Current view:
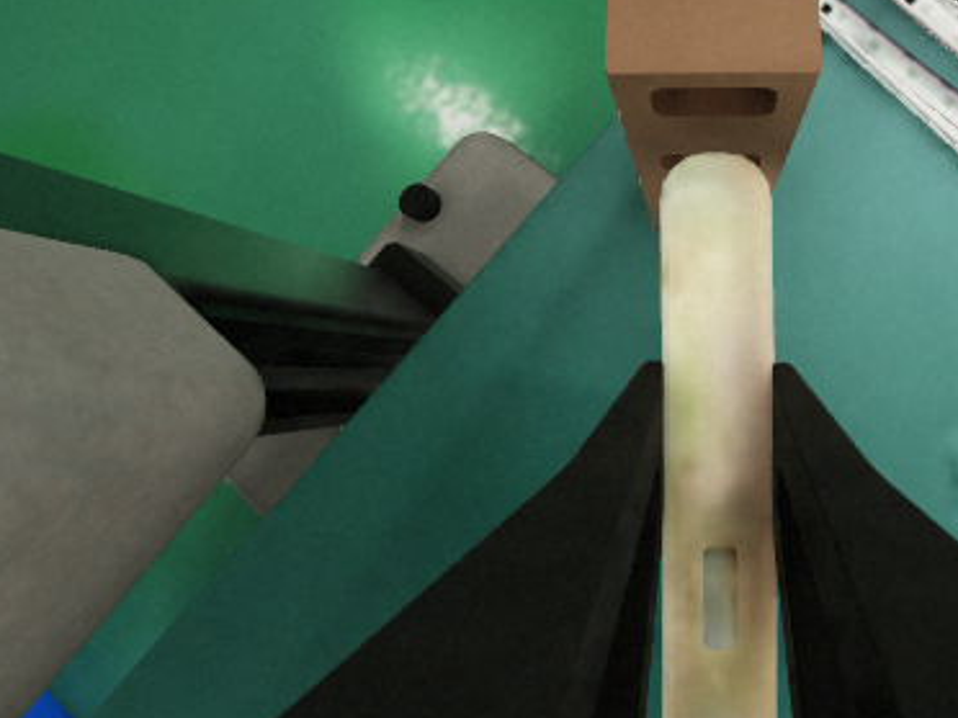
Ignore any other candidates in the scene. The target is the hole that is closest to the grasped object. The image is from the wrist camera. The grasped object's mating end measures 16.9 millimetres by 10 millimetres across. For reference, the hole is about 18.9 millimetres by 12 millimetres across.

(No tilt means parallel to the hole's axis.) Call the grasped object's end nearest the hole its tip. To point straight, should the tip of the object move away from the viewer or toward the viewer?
away
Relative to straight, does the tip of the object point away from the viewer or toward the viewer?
toward
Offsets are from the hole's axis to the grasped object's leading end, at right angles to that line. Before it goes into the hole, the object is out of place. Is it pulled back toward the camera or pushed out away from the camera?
Pushed out
